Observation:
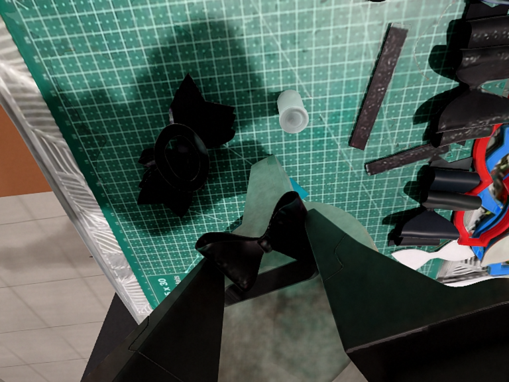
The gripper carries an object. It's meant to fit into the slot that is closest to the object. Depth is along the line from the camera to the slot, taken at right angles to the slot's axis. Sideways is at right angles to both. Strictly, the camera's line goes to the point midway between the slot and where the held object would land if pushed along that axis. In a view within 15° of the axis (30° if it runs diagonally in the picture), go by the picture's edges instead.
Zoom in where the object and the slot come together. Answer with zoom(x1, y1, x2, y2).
zoom(160, 130, 390, 360)
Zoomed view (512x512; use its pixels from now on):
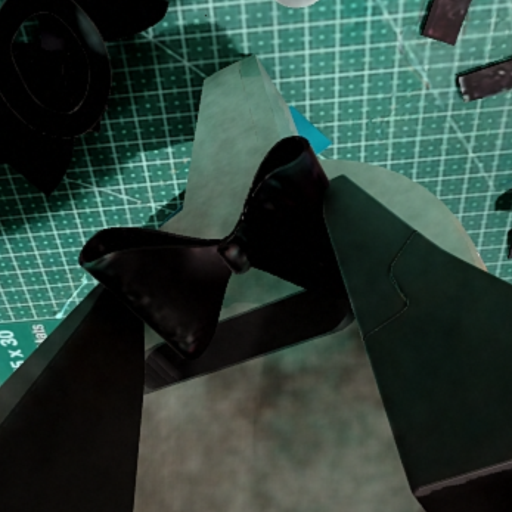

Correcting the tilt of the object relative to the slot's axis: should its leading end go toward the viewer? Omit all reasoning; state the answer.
No

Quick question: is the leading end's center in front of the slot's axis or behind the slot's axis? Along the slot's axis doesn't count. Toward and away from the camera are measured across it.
In front

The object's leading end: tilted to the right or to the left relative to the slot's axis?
Left

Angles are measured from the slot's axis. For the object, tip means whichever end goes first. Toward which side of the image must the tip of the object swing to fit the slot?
Right

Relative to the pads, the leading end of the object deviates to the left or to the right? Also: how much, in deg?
0°
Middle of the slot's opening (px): (239, 338)
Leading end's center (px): (274, 315)
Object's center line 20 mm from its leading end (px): (224, 251)
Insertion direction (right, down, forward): [0.51, 0.68, 0.52]
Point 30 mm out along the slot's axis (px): (159, 252)
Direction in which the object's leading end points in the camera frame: [0.50, 0.72, 0.47]
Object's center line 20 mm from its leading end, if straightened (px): (224, 256)
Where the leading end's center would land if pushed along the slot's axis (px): (281, 324)
